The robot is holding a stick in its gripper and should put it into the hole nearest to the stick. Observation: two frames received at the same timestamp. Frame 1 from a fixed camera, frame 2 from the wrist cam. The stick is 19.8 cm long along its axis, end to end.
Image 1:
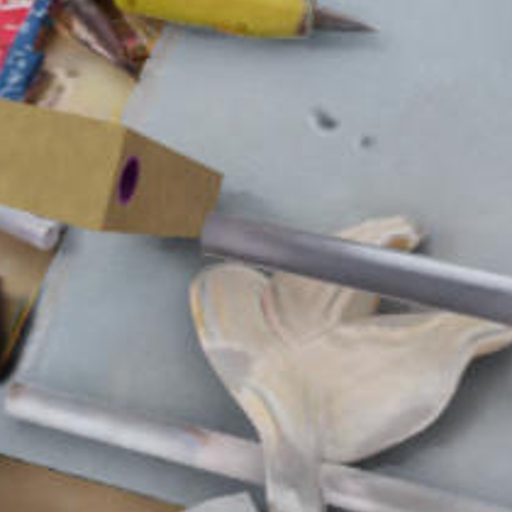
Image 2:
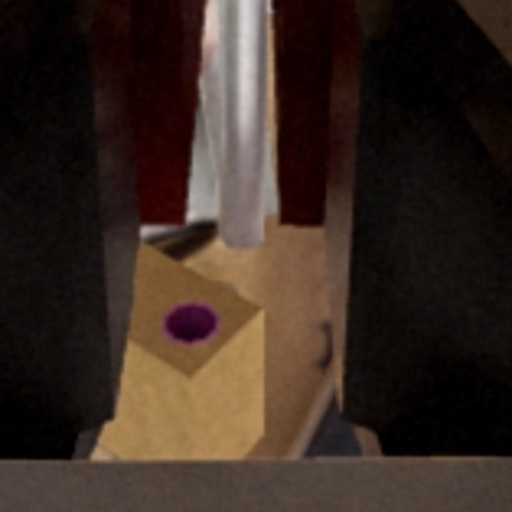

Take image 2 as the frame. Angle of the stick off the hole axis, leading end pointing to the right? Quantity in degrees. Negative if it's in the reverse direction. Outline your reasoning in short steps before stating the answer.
Leading end at [241, 234]
30 mm back along its center line: [243, 72]
If it were straight, that would be at [240, 65]
The difference has a component of 2.2 px to the right
At about 7.09 px/mm, that's 2.2 / 7.09 = 0.3 mm
Its back end leans asin(0.3 / 30) = 1° that way, so its leading end points to the left
So: -1

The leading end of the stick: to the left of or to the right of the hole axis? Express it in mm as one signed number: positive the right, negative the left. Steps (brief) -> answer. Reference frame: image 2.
Leading end at [241, 234], hole at [191, 323]
Gap along the axis ≈ 17.6 mm
Pushed straight in, it lands at [242, 321]
Its miss has a component of 51.7 px to the right
Scale that way ≈ 6.21 px/mm
Offset = 51.7 / 6.21 = 8.3 mm
So: 8.3

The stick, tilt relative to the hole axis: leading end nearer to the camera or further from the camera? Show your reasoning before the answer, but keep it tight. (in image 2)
Leading end at [241, 234]
30 mm back along its center line: [243, 72]
If it were straight, that would be at [240, 65]
The difference has a component of 6.4 px nearer to the camera
At about 3.6 px/mm, that's 6.4 / 3.6 = 1.8 mm
Its back end leans asin(1.8 / 30) = 3° that way, so its leading end points further from the camera
So: further
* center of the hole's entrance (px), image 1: [129, 180]
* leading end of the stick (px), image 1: [207, 232]
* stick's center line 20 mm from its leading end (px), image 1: [333, 260]
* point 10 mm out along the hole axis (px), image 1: [181, 192]
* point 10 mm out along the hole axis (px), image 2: [189, 274]
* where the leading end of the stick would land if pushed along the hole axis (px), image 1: [108, 206]

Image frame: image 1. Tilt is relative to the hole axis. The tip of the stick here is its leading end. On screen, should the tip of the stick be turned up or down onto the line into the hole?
up

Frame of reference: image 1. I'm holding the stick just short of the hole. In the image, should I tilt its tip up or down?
Up
